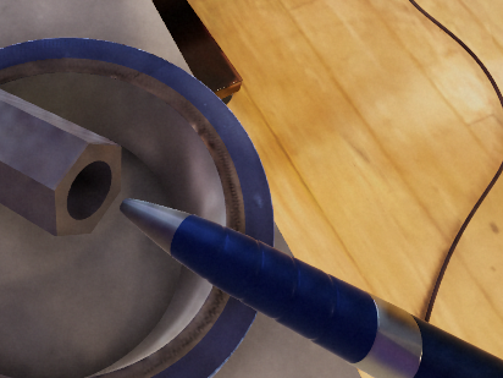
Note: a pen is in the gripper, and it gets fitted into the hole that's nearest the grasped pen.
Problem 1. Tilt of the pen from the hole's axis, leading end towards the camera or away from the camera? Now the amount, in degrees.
0°

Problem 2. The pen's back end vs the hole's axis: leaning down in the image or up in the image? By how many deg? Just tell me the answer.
0°

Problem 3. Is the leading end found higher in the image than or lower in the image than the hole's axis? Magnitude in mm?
Higher, 0.7 mm

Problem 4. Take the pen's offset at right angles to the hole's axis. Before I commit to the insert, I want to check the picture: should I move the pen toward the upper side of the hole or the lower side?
Move it toward the lower side in the picture.

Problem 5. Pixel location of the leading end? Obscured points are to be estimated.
[124, 204]

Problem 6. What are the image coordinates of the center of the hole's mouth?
[89, 190]

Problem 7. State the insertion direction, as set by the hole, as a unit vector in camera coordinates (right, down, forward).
[-0.75, -0.38, 0.54]

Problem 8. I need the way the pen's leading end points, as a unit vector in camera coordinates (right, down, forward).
[-0.75, -0.37, 0.54]

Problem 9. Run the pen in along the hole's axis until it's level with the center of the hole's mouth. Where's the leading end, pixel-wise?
[95, 189]
